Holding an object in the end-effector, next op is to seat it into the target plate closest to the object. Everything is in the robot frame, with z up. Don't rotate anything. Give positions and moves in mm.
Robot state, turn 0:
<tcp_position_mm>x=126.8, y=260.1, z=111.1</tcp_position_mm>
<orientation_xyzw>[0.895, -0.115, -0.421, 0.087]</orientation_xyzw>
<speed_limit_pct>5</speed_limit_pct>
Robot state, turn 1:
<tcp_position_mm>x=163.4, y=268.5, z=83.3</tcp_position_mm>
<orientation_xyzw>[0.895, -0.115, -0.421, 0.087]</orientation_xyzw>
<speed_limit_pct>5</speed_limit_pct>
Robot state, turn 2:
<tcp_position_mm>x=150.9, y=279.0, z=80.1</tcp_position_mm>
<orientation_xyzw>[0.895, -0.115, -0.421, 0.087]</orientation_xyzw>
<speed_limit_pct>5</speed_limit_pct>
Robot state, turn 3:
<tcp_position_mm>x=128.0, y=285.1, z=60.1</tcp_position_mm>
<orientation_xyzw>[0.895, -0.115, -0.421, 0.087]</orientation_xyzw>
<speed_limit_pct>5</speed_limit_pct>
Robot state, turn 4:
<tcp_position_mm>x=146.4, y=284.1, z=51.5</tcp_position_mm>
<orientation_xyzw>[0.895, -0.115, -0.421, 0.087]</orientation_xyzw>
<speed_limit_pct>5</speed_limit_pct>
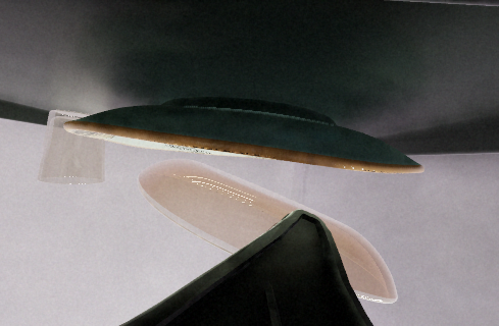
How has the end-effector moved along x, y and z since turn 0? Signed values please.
x=19.6, y=24.0, z=-59.6

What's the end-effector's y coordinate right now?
284.1 mm
